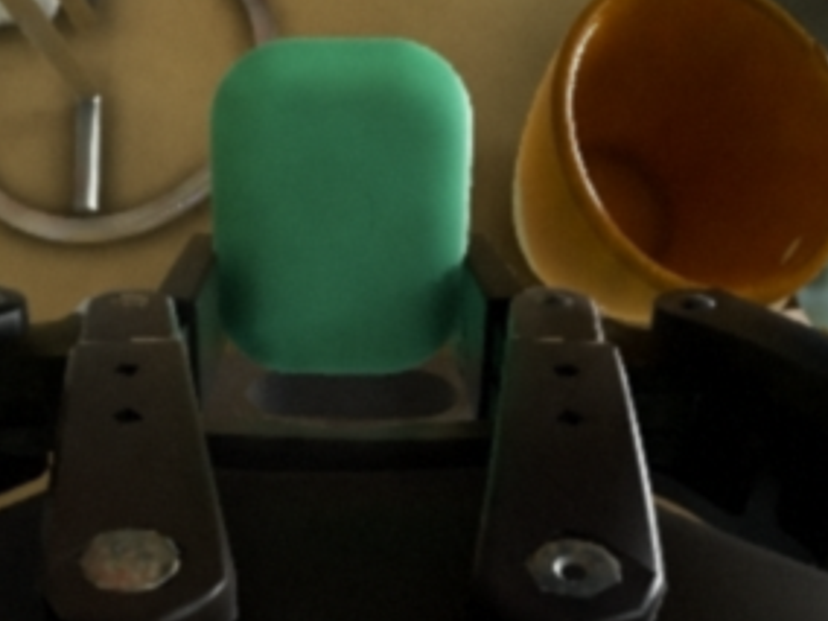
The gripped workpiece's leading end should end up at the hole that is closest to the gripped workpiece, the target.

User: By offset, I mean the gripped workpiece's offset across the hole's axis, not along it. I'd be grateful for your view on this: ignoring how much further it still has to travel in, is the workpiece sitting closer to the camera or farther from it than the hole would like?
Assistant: closer

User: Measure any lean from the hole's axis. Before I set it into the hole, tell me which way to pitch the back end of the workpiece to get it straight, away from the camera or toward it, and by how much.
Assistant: Away from the camera by 3°

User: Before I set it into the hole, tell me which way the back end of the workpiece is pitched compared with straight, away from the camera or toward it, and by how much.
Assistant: Toward the camera by 3°

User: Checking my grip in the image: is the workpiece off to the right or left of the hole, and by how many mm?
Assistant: Left, 3.2 mm
